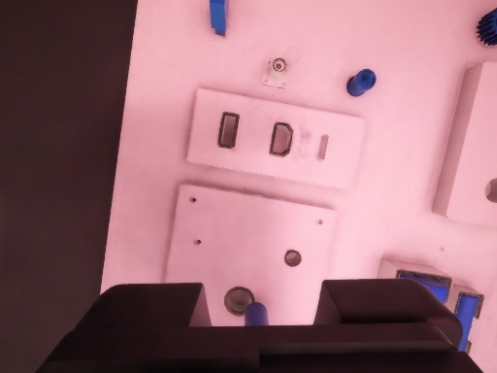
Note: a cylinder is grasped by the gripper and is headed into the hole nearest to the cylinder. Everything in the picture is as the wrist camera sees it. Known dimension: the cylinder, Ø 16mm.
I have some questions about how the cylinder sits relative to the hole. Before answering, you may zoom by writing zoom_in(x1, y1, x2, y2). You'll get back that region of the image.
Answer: zoom_in(200, 250, 300, 350)
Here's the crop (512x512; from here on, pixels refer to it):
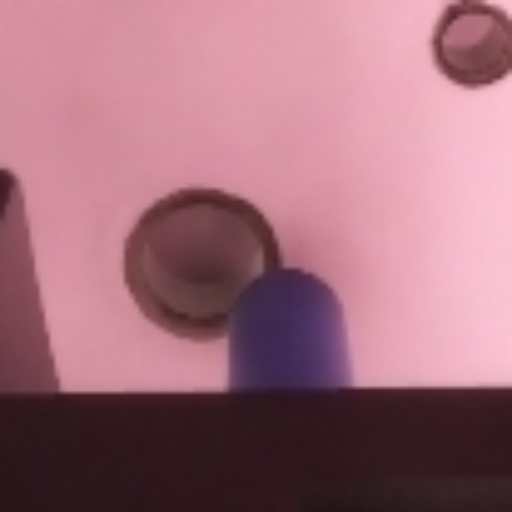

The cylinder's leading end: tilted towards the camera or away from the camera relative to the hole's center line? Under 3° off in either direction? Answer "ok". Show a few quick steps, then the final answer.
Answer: If it were straight, the cylinder would be seen about 32° from end-on
It's seen about 23° from end-on
Its rear end leans 32 - 23 = 9° towards the camera, so its leading end points away from the camera
=> away

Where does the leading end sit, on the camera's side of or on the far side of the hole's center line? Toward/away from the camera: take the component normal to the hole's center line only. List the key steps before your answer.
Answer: Leading end at [287, 327], hole at [202, 263]
Gap along the axis ≈ 6.7 mm
Pushed straight in, it lands at [285, 298]
Its miss has a component of 36.6 px away from the camera
Scale that way ≈ 6.76 px/mm
Offset = 36.6 / 6.76 = 5.4 mm
=> far side

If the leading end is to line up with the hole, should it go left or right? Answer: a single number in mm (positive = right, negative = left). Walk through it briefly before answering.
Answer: Leading end at [287, 327], hole at [202, 263]
Gap along the axis ≈ 6.7 mm
Pushed straight in, it lands at [285, 298]
Its miss has a component of 82.8 px right
Scale that way ≈ 7.09 px/mm
Offset = 82.8 / 7.09 = 11.7 mm
=> -11.7

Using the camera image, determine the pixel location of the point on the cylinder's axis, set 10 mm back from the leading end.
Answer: [289, 361]

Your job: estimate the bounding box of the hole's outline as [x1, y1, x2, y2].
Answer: [142, 205, 262, 320]

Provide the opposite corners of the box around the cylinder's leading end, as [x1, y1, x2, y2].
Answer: [229, 266, 346, 387]

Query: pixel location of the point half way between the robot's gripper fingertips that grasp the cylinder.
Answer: [286, 441]

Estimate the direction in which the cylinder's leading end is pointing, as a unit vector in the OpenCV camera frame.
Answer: [0.01, 0.07, 1.00]

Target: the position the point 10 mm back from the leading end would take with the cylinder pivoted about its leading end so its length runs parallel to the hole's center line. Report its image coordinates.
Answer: [290, 373]
